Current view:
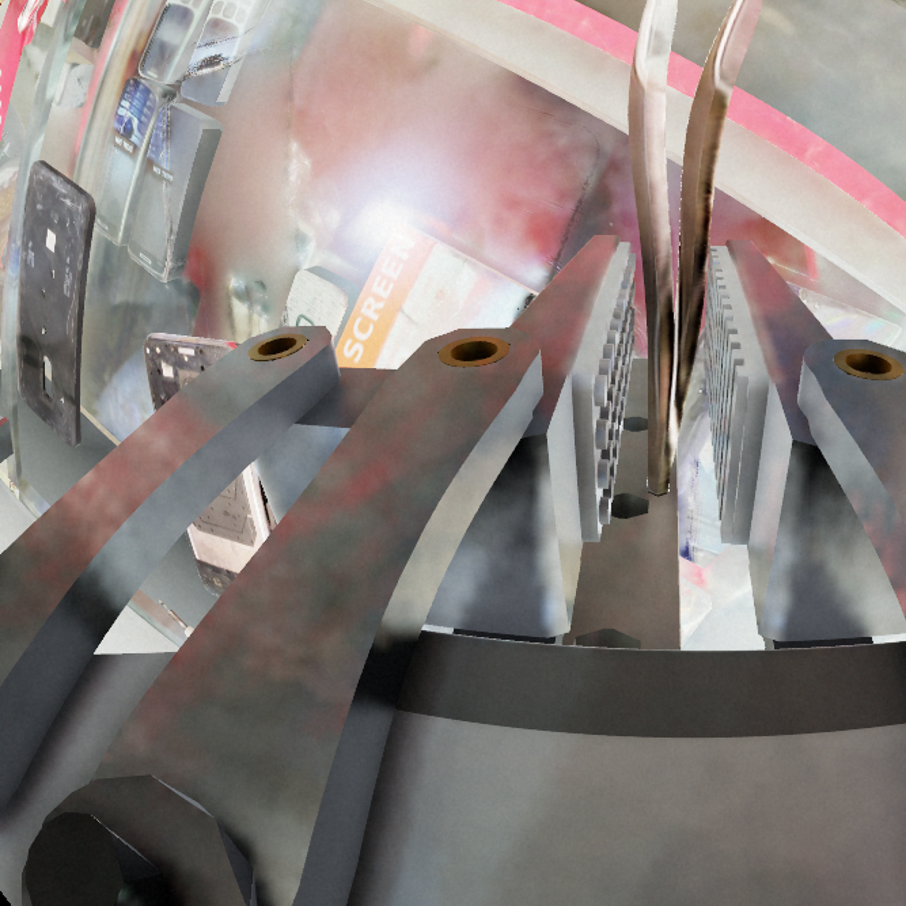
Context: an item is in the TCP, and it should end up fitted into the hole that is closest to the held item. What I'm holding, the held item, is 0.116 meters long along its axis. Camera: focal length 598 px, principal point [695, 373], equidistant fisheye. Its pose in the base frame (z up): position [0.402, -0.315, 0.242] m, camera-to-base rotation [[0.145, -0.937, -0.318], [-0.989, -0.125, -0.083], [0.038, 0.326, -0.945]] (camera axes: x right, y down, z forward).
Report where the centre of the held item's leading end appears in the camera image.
[657, 489]
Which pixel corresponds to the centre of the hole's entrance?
[624, 505]
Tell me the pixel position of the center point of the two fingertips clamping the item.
[670, 304]
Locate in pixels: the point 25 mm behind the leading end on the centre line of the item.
[664, 392]
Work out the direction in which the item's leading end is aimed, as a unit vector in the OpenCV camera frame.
[-0.09, 0.87, 0.49]
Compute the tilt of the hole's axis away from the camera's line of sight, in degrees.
58.2
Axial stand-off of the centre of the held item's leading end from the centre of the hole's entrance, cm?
0.1 cm
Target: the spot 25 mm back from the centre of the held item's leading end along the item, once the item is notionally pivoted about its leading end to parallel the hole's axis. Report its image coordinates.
[661, 382]
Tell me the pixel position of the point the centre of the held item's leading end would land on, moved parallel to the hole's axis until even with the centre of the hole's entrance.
[657, 494]
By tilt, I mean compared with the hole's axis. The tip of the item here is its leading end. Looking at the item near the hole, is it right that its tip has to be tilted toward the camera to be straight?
Yes
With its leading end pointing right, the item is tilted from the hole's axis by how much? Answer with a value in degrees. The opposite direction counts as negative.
-1.0
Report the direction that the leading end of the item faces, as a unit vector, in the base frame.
[-0.98, -0.06, -0.18]
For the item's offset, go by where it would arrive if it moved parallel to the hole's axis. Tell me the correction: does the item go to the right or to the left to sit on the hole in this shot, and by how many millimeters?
To the left, 7 millimeters
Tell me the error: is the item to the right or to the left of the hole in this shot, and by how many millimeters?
To the right, 7 millimeters
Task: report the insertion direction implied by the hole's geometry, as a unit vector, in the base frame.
[-1.00, -0.09, 0.00]
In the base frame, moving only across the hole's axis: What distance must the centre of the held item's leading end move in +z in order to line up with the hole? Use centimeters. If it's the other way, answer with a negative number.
0.5
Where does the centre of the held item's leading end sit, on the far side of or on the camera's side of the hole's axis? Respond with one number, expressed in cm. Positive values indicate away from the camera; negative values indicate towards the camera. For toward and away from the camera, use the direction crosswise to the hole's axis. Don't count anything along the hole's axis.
0.5
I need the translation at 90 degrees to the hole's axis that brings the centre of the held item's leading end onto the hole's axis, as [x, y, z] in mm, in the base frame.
[-0.6, 7.0, 5.4]
